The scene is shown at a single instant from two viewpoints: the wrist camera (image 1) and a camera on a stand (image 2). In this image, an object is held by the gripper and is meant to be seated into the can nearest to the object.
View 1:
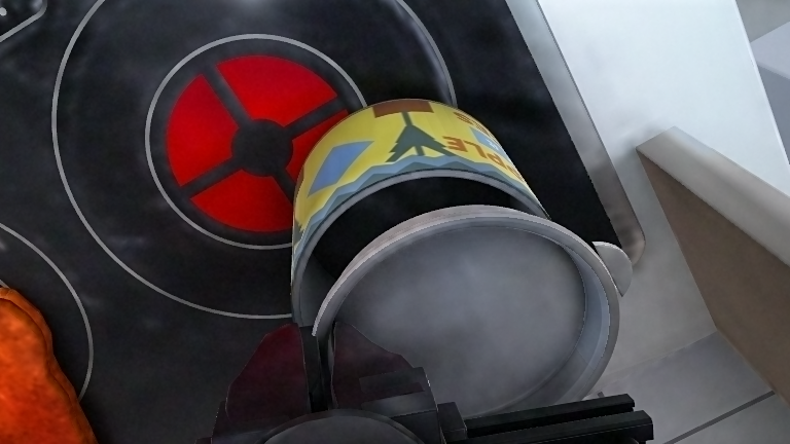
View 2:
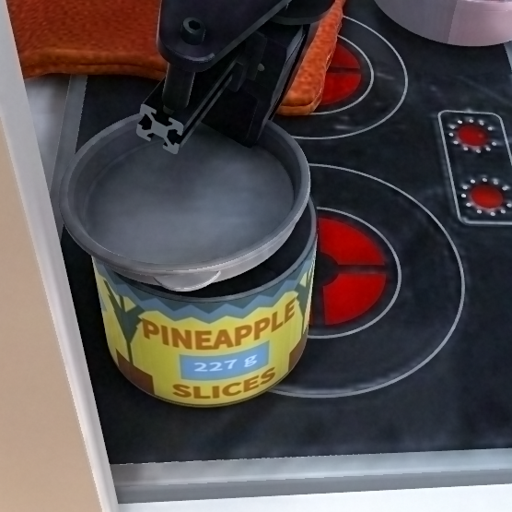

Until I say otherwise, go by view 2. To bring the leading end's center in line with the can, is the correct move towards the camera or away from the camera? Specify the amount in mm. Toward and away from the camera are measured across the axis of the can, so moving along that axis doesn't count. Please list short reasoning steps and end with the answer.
View 2: leading end at (192, 206), can at (206, 216)
View 1: leading end at (458, 320), can at (433, 299)
Let g be the gap along the axis, d the offset away from view 2's camera, and s the offset to the right in view 2
s ≈ -3.5 mm
In view 2 it looks 2.6 mm out along the axis: 0.69 g + 0.72 d + 0.01 s = 2.6
In view 1 it looks 4.1 mm across the axis (right is positive): -0.95 d - 0.3 s = 4.1
Solving: g = 7.2 mm, d = -3.2 mm
Answer: Away, 3.2 mm
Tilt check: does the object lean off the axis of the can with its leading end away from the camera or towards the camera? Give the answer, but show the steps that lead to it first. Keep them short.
If it were straight, the object would be seen about 44° from end-on
It's seen about 46° from end-on
Its tail end leans 46 - 44 = 2° away from the camera, so its leading end points towards the camera
Answer: Towards
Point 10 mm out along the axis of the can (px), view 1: (440, 323)
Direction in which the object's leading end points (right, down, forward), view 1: [-0.14, -0.52, 0.84]
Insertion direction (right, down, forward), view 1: [-0.10, -0.42, 0.90]
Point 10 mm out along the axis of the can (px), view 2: (205, 190)
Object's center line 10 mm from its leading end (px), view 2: (186, 179)
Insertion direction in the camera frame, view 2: [-0.20, 0.63, 0.75]
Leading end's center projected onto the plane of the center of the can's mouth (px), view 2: (193, 224)
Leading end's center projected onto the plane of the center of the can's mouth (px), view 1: (453, 303)
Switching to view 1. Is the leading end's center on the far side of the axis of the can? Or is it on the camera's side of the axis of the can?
Far side
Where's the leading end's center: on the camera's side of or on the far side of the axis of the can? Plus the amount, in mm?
Far side, 2.4 mm
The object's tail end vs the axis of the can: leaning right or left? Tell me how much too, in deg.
0 deg
